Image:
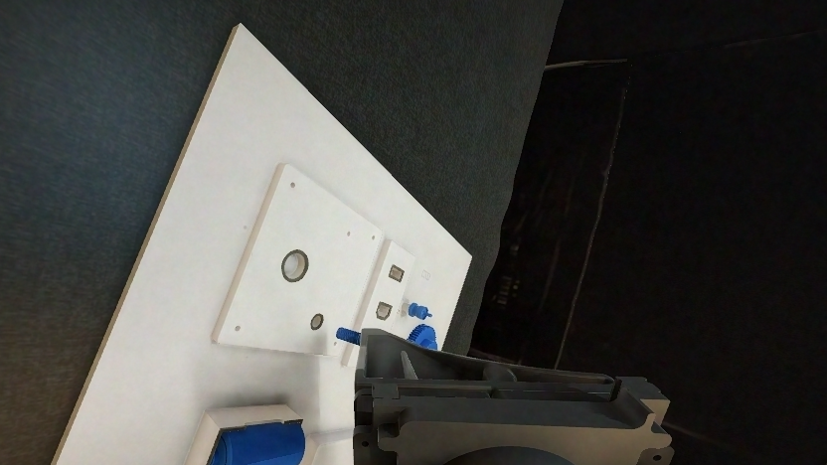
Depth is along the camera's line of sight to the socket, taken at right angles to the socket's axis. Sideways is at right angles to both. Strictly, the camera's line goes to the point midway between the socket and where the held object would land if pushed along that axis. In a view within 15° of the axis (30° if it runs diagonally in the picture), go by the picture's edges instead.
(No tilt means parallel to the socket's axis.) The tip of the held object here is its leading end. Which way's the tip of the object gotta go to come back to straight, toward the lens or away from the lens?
Away
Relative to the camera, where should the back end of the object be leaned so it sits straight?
Toward the camera
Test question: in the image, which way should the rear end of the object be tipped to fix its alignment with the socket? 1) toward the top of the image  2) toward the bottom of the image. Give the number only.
2
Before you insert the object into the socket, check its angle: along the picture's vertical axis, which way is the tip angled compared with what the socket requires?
Down
